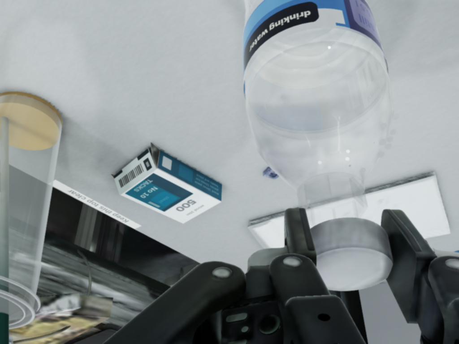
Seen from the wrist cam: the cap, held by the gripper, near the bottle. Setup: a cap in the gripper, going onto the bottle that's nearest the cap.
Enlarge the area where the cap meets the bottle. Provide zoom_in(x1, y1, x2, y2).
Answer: zoom_in(290, 150, 430, 290)
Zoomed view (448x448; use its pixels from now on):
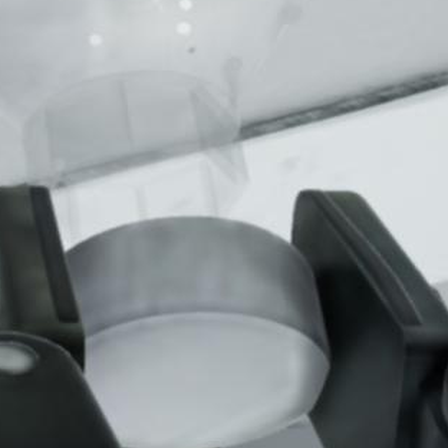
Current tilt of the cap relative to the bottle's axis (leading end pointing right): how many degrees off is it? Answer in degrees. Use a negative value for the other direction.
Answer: 1
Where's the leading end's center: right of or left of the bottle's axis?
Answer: right
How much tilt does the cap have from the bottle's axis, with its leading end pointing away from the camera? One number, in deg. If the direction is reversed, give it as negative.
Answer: 5
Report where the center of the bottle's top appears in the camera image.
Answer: [138, 198]
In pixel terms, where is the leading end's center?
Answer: [171, 290]
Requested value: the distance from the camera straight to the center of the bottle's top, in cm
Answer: 17.5 cm
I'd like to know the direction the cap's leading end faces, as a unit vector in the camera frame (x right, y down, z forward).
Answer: [0.04, -0.75, 0.65]
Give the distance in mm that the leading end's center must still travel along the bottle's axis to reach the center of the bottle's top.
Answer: 11.6 mm
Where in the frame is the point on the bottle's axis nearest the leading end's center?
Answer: [152, 290]
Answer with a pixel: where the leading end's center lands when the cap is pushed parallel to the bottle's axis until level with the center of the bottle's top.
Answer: [157, 198]
